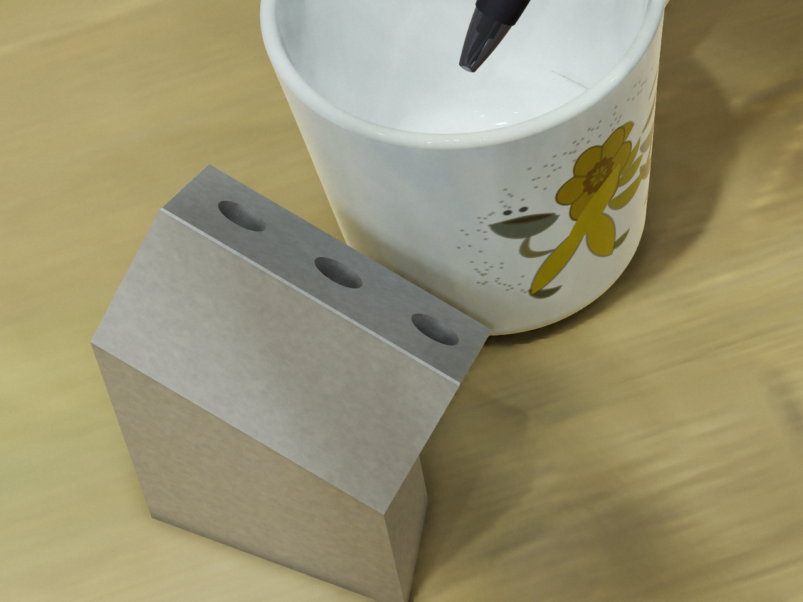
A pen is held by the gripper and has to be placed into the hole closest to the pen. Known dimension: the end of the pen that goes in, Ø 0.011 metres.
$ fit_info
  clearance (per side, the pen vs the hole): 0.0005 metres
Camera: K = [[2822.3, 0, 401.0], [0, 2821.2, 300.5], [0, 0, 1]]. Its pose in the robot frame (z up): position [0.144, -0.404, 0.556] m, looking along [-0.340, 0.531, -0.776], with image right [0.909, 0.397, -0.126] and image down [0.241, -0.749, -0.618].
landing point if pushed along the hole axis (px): [350, 274]
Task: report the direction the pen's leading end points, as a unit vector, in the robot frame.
[-0.33, -0.59, -0.74]
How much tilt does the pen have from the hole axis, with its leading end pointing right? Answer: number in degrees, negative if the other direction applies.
+1.3
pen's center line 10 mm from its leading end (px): [486, 29]
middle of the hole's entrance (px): [338, 272]
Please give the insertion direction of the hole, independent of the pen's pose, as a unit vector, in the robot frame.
[-0.35, -0.59, -0.72]
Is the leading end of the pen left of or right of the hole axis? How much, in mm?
right, 2.7 mm
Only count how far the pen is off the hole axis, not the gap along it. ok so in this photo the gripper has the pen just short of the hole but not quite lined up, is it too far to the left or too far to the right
too far to the right
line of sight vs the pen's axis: 72.7°
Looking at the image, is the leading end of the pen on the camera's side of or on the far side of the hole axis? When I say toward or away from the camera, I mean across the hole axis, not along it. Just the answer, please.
far side
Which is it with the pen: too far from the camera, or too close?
Too far from the camera, 2.5 mm.
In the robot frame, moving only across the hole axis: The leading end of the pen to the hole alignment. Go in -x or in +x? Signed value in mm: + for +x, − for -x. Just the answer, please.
-1.8
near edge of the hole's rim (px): [333, 281]
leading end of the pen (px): [466, 68]
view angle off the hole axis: 68.5°
